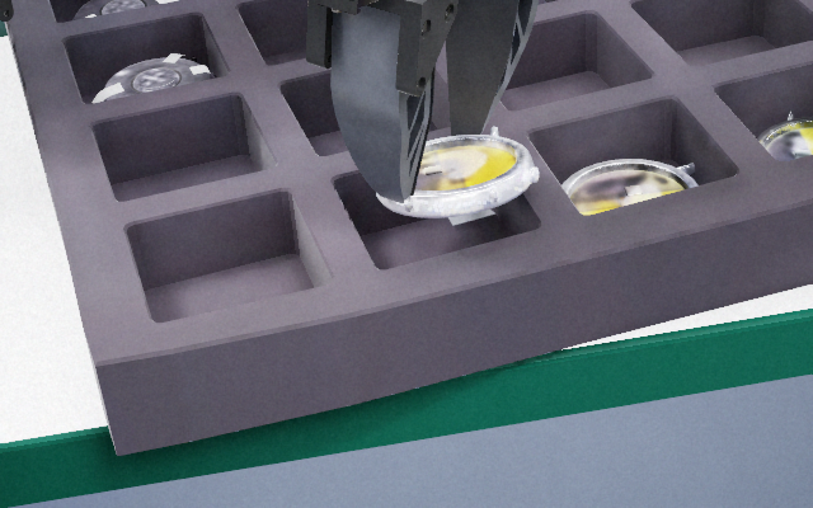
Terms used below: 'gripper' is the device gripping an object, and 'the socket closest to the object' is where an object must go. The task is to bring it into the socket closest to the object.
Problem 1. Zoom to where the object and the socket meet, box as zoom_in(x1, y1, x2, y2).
zoom_in(220, 10, 620, 410)
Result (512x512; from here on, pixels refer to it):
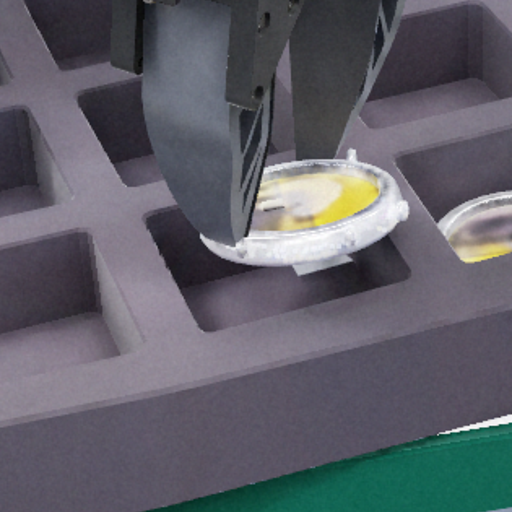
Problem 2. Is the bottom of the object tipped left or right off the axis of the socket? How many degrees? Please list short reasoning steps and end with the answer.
Bottom at (302, 225)
10 mm back along its center line: (297, 192)
If it were straight, that would be at (300, 195)
The difference has a component of 2.3 px left
At about 3.66 px/mm, that's 2.3 / 3.66 = 0.6 mm
Its back end leans asin(0.6 / 10) = 3° that way, so its bottom points right
=> Right, 3°
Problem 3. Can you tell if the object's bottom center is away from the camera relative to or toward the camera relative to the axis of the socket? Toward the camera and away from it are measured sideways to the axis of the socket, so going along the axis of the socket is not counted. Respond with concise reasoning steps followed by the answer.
Bottom at (302, 225), socket at (275, 247)
Gap along the axis ≈ 8.1 mm
Pushed straight in, it lands at (304, 250)
Its miss has a component of 5.4 px toward the camera
Scale that way ≈ 2.0 px/mm
Offset = 5.4 / 2.0 = 2.7 mm
=> Toward
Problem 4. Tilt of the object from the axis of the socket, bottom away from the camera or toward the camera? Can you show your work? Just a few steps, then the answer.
If it were straight, the object would be seen about 57° from end-on
It's seen about 67° from end-on
Its back end leans 67 - 57 = 10° away from the camera, so its bottom points toward the camera
=> Toward
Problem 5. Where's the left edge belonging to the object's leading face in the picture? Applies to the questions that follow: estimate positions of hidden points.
(203, 240)
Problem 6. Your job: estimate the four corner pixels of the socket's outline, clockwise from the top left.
(140, 215), (341, 168), (418, 281), (201, 335)
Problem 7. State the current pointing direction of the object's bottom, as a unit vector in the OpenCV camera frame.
[0.15, 0.89, 0.43]
